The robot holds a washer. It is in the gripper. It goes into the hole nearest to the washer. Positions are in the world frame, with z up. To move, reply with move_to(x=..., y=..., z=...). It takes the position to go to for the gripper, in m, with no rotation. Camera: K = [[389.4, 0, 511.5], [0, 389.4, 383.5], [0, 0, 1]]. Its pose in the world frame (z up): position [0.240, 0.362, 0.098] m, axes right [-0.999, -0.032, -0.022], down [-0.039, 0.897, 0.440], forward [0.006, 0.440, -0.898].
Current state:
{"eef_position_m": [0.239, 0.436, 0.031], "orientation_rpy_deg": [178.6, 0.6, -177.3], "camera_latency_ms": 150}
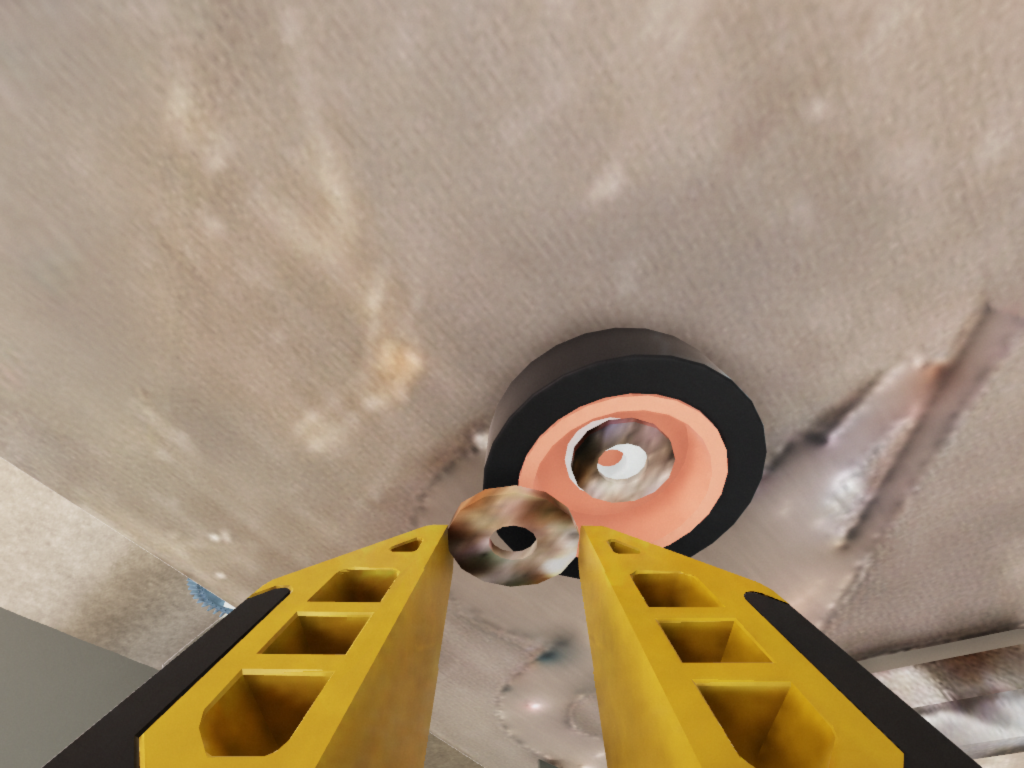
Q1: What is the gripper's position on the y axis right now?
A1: 0.436 m

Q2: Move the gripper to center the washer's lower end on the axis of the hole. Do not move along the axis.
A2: move_to(x=0.213, y=0.430, z=0.031)

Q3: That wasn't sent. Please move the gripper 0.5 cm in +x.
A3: move_to(x=0.244, y=0.436, z=0.031)

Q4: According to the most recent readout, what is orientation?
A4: [178.6, 0.6, -177.3]
